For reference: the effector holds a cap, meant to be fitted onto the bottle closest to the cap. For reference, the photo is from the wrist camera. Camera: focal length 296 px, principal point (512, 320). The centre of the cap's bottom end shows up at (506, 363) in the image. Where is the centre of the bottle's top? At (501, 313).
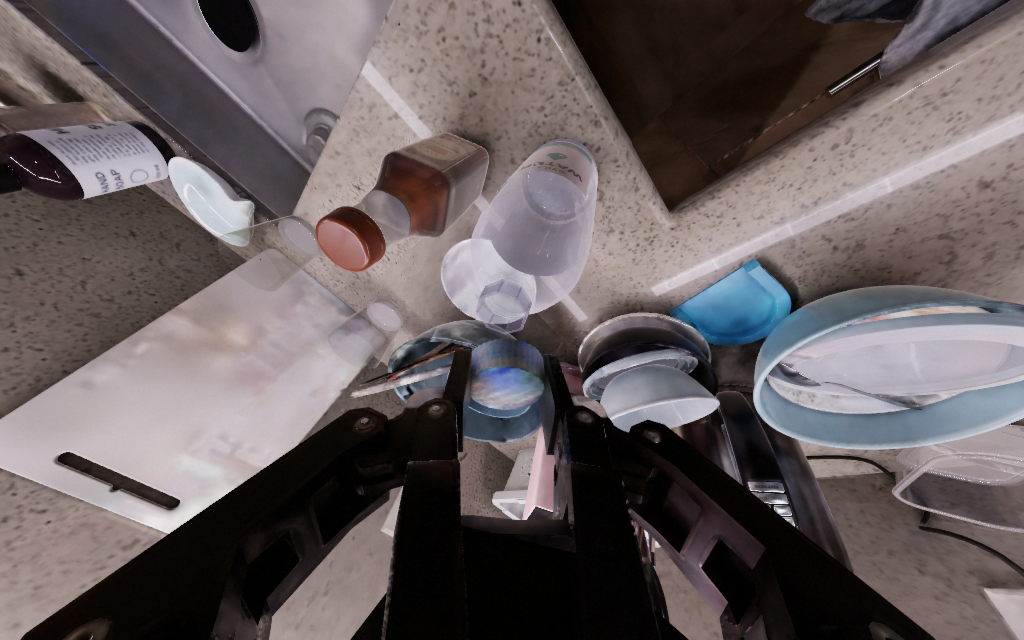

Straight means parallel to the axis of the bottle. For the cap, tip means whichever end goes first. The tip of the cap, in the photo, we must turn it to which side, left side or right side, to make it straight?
right
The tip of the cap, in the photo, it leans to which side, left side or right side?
left
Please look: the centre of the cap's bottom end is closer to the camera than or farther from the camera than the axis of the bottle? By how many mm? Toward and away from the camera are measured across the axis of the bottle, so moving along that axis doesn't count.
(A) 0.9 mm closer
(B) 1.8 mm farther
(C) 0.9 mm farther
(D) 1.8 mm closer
B
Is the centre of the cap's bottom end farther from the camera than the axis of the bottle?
Yes
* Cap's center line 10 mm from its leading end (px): (505, 382)
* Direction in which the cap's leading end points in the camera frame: [0.01, -0.69, 0.72]
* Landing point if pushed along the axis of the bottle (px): (519, 324)
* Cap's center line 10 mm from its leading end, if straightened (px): (500, 380)
